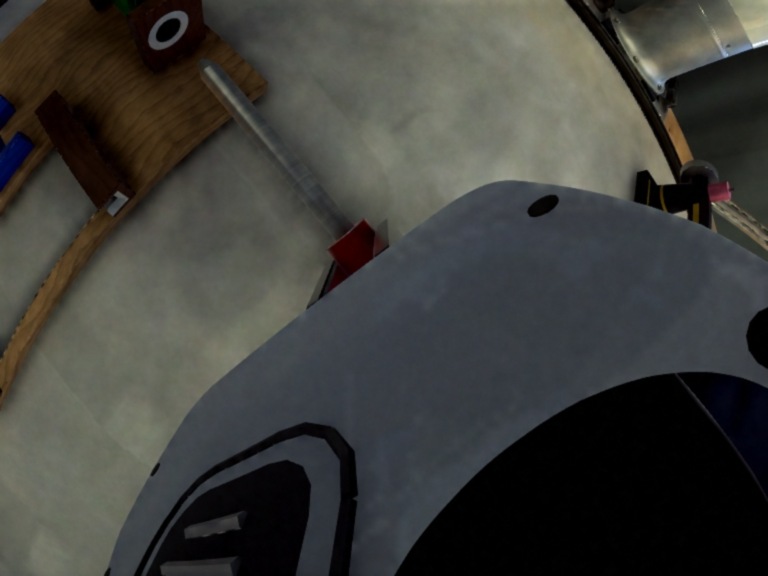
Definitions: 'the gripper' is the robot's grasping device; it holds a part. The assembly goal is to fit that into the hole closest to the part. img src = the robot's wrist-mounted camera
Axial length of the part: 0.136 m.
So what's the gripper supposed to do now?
Swing the part's tail end 4° to the right, pivoting on its leading end. Shift the part 1 mm further from the camera. Then slide it straight in.

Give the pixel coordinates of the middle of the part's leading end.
(200, 60)

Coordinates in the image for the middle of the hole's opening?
(168, 30)

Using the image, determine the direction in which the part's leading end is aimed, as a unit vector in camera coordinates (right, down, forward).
[-0.62, -0.74, -0.26]

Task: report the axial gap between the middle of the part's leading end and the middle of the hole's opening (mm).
28

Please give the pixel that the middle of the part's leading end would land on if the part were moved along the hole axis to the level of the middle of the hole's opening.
(168, 29)

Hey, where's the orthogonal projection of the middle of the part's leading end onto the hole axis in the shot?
(201, 61)

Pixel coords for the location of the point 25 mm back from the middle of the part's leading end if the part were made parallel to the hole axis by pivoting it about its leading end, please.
(235, 95)

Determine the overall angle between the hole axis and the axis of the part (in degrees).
4

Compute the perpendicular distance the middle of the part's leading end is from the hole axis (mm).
1
